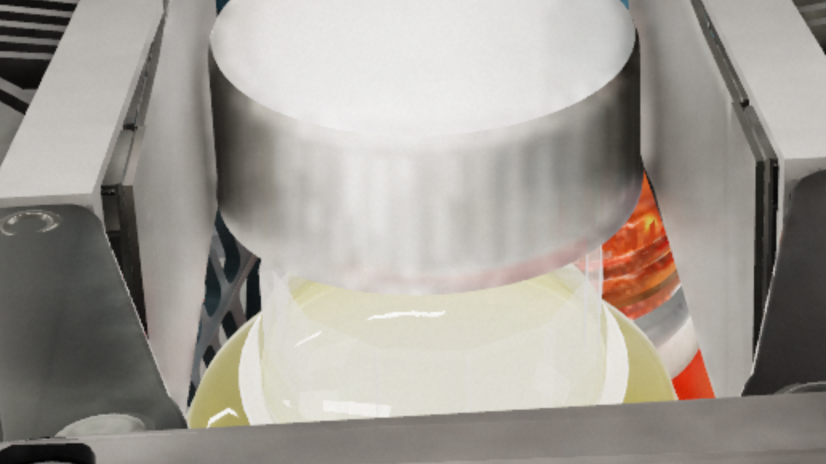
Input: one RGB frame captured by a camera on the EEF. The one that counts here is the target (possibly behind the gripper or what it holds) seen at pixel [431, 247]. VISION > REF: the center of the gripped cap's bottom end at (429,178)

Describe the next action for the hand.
Tilt the gripped cap's rear end 6 deg toward the camera, pivoting on its lower end. Shift the gripped cap 3.8 mm away from the camera. Then push it straight on.
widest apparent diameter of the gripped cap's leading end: 427 px
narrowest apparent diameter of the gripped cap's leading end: 215 px
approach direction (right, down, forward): [-0.01, 0.83, 0.55]
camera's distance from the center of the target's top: 18.8 cm
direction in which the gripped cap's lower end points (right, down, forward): [0.00, 0.89, 0.46]
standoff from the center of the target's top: 11.0 mm
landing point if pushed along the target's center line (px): (432,271)
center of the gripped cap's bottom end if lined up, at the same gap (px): (429,155)
